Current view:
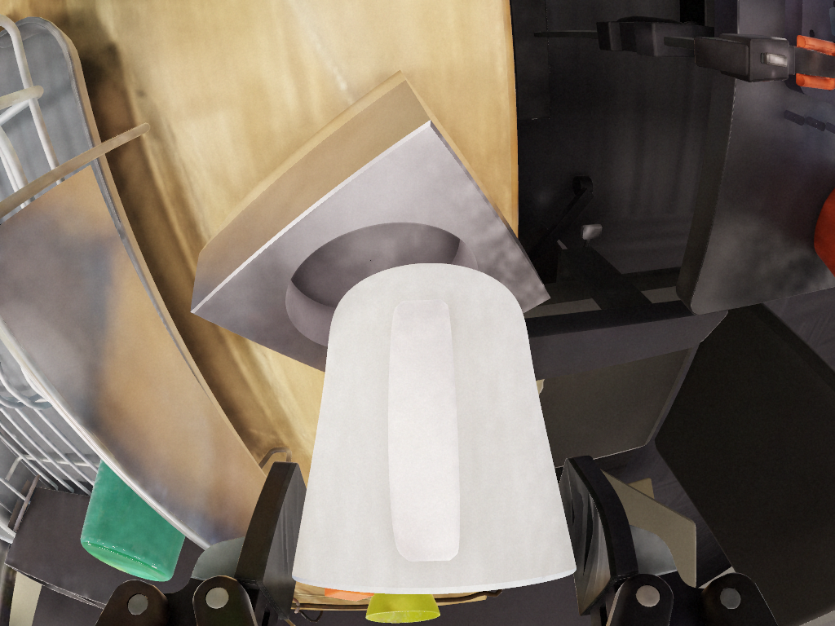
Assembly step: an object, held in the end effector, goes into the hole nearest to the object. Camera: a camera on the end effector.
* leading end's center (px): (427, 321)
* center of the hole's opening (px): (384, 298)
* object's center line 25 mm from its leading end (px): (429, 388)
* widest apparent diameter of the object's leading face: 181 px
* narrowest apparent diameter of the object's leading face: 104 px
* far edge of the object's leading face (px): (436, 363)
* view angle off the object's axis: 56.1 deg
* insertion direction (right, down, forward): [-0.23, -0.79, 0.57]
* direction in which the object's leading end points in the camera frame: [-0.01, -0.82, 0.58]
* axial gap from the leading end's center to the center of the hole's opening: 9.3 mm
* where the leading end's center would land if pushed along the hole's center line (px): (421, 300)
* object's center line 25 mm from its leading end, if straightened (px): (447, 386)
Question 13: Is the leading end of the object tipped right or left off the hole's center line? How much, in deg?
12.9 deg right
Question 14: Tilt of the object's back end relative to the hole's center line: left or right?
left
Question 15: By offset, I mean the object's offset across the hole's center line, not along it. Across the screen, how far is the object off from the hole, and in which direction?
12.0 mm to the right
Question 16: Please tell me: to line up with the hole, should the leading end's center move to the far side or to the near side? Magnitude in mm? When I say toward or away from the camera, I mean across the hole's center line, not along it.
7.0 mm to the near side
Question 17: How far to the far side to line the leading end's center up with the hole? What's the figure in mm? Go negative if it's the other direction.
-7.0
